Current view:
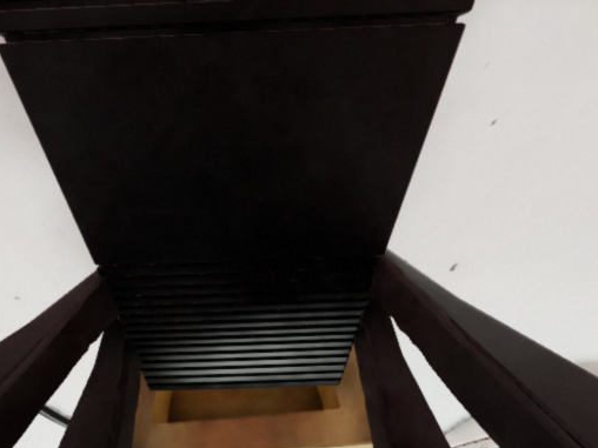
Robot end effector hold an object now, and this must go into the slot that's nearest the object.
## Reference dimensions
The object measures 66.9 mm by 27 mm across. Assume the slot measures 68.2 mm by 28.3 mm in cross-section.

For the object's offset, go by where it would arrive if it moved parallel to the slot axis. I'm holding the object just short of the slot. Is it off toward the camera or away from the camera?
It's off away from the camera.
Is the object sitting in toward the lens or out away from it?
out
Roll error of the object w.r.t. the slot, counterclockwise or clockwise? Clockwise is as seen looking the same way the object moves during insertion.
clockwise
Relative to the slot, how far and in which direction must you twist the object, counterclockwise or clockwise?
Twist it 3° counterclockwise.
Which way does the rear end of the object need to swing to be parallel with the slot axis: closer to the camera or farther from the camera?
closer
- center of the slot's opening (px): [243, 379]
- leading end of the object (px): [243, 357]
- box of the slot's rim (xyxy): [149, 343, 342, 425]
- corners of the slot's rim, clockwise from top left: [163, 355], [318, 343], [342, 408], [149, 425]
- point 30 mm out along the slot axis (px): [240, 330]
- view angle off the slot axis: 29 degrees
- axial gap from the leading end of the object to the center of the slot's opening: 8 mm
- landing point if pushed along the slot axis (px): [244, 368]
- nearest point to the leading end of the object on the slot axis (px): [243, 368]
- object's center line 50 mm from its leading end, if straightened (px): [237, 248]
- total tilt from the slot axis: 3 degrees
